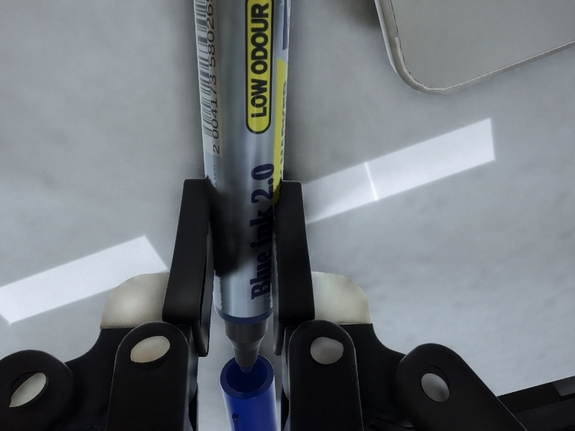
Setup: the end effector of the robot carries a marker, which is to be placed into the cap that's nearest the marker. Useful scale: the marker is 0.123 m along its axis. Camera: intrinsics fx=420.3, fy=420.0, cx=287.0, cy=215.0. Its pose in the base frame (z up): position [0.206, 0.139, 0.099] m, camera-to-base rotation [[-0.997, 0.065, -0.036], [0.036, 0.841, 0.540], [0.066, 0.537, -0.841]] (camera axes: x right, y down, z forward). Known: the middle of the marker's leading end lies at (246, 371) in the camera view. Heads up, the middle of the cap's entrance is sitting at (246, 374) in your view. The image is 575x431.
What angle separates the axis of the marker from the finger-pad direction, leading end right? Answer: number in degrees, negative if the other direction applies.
+1

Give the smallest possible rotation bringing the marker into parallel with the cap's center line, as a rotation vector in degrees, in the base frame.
[0, 0, 5]

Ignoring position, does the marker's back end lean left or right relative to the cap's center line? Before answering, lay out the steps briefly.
Leading end at (246, 371)
50 mm back along its center line: (245, 249)
If it were straight, that would be at (229, 250)
The difference has a component of 15.6 px right
At about 3.82 px/mm, that's 15.6 / 3.82 = 4.1 mm
Its back end leans asin(4.1 / 50) = 5° that way, so its leading end points left
So: right

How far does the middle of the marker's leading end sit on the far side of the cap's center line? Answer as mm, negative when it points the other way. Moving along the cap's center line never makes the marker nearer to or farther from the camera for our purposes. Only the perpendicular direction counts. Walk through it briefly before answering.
Leading end at (246, 371), cap at (246, 374)
Gap along the axis ≈ 1.0 mm
Pushed straight in, it lands at (246, 373)
Its miss has a component of 0.5 px to the far side
Scale that way ≈ 2.57 px/mm
Offset = 0.5 / 2.57 = 0.2 mm
So: +0.2

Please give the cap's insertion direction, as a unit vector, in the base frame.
[0.00, 1.00, 0.00]

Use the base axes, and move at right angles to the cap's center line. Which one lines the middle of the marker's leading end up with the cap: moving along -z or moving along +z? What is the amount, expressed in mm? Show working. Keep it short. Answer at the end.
Move right ≈ 0.1 mm, along [-0.99, 0.00, -0.13]
Move to the far side ≈ -0.2 mm, along [0.13, 0.00, -0.99]
z: 0.1 × -0.13 + -0.2 × -0.99 = 0.2 mm
So: +z, 0.2 mm

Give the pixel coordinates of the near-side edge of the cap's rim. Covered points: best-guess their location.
(249, 392)

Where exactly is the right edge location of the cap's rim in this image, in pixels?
(267, 370)

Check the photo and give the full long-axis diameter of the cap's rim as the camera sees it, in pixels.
42 px

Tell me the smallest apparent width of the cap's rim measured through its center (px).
35 px

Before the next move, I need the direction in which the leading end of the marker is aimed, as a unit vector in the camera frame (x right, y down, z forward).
[-0.05, 0.85, 0.53]

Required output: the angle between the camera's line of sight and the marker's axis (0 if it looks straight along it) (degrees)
38°
